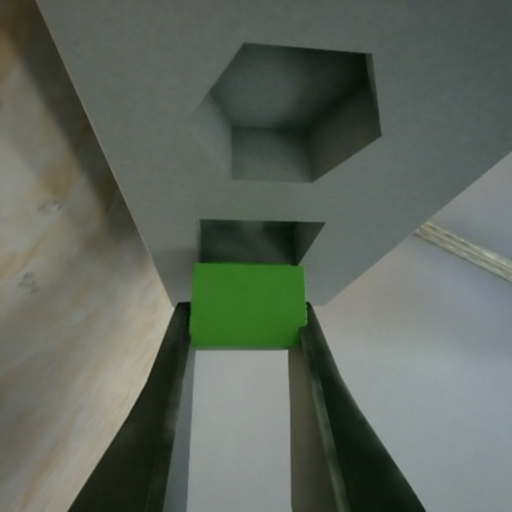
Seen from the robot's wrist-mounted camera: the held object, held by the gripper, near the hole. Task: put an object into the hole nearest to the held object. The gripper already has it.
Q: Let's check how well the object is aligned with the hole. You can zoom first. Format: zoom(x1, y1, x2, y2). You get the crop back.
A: zoom(150, 180, 380, 410)
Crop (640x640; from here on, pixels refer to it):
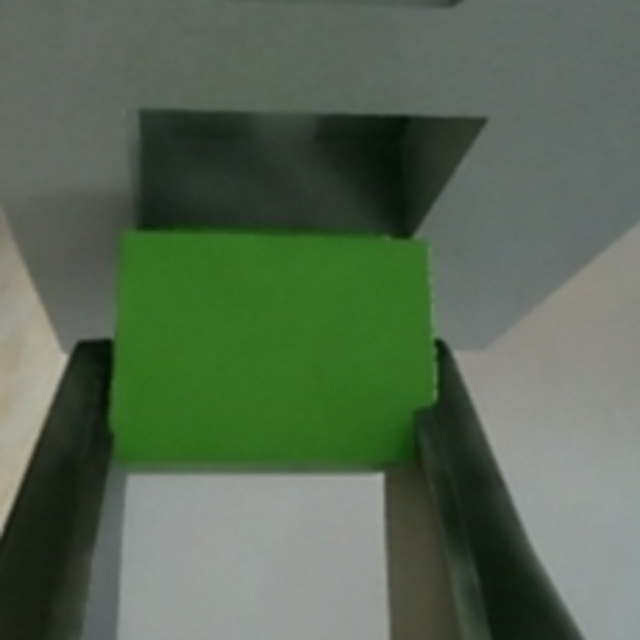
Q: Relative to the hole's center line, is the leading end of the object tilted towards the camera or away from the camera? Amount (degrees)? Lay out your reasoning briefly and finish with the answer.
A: Leading end at (264, 259)
20 mm back along its center line: (263, 434)
If it were straight, that would be at (268, 432)
The difference has a component of 2.5 px away from the camera
At about 1.51 px/mm, that's 2.5 / 1.51 = 1.7 mm
Its tail end leans asin(1.7 / 20) = 5° that way, so its leading end points towards the camera
So: towards, 5°
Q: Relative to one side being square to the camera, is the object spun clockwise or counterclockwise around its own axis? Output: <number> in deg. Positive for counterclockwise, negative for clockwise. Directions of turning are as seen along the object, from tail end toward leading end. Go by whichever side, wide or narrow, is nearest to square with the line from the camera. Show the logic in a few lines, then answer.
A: Across its leading end, its midline runs from (151, 256) to (373, 262)
Square to the camera, that would run from (152, 259) to (375, 260)
So it's rolled about 5° clockwise
So: -5
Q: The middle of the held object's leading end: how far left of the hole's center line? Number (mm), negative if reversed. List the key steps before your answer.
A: Leading end at (264, 259), hole at (290, 188)
Gap along the axis ≈ 3.4 mm
Pushed straight in, it lands at (263, 232)
Its miss has a component of 28.2 px left
Scale that way ≈ 8.87 px/mm
Offset = 28.2 / 8.87 = 3.2 mm
So: 3.2
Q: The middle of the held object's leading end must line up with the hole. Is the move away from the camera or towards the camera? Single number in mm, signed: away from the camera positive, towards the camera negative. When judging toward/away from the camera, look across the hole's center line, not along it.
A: -12.8
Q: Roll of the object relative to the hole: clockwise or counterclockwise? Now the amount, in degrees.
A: 0°
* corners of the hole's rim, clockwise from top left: (123, 108), (490, 117), (408, 244), (137, 242)
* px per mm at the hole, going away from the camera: 3.8
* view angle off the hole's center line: 66°
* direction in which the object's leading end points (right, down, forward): [0.00, -0.95, 0.30]
